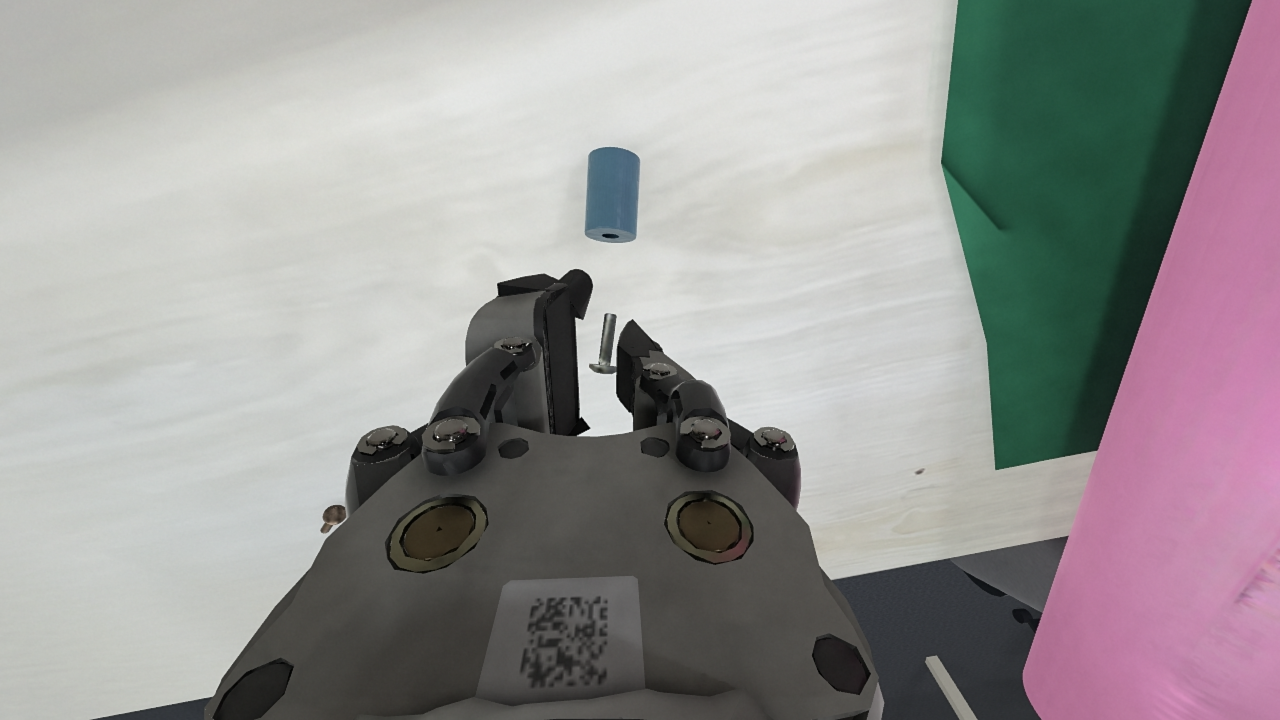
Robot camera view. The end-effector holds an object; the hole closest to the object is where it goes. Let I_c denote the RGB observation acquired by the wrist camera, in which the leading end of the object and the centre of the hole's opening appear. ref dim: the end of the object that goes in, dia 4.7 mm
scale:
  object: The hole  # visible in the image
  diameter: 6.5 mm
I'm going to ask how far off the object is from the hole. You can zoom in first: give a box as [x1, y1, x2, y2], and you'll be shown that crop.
[520, 180, 740, 400]
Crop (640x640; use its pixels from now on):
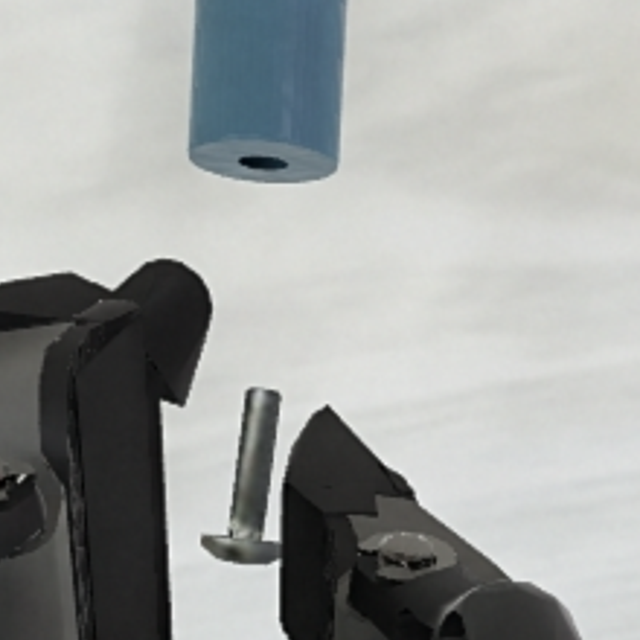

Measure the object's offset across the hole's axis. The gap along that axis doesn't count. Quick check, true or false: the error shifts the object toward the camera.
False

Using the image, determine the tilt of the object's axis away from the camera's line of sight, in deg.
84.9 degrees

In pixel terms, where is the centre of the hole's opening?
[263, 163]

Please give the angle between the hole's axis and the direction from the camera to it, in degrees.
74.5 degrees

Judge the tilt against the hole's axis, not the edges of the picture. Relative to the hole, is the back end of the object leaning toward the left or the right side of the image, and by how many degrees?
Toward the left side, 4.3 degrees

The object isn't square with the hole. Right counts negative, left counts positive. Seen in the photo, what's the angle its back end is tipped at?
4.3°

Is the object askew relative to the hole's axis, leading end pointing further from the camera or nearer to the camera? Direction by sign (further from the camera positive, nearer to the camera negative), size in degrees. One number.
0.4

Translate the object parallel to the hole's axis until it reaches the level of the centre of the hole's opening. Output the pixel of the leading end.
[275, 170]

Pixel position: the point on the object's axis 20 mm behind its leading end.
[245, 540]

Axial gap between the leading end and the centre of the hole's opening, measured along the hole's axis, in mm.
28.6 mm

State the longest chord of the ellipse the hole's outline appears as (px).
51 px

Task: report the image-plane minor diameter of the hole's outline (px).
14 px

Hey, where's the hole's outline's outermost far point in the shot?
[263, 170]

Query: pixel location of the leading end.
[264, 389]

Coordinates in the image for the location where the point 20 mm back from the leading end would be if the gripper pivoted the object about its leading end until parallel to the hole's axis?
[256, 541]

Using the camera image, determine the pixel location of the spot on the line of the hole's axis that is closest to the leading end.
[252, 387]

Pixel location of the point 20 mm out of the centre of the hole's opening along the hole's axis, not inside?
[255, 319]

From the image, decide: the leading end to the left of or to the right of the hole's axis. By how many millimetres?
right, 1.6 mm
